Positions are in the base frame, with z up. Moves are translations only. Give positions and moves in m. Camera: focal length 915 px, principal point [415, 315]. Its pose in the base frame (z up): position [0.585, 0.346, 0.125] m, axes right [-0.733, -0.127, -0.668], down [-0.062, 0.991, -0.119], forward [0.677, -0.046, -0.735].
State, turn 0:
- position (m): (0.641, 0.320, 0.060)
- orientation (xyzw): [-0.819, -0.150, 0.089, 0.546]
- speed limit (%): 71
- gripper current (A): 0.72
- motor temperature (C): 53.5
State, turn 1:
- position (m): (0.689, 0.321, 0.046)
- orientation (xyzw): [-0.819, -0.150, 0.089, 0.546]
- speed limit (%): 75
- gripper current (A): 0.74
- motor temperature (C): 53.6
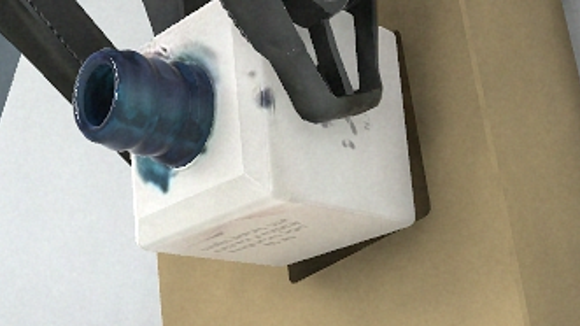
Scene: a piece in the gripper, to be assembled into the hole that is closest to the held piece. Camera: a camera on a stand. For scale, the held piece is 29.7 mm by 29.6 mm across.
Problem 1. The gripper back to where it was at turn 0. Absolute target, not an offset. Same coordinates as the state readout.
(0.641, 0.320, 0.060)
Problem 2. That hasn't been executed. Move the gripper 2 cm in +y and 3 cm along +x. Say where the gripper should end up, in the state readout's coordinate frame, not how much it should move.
(0.719, 0.341, 0.046)
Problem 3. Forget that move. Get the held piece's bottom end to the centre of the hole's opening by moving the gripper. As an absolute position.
(0.689, 0.321, 0.044)
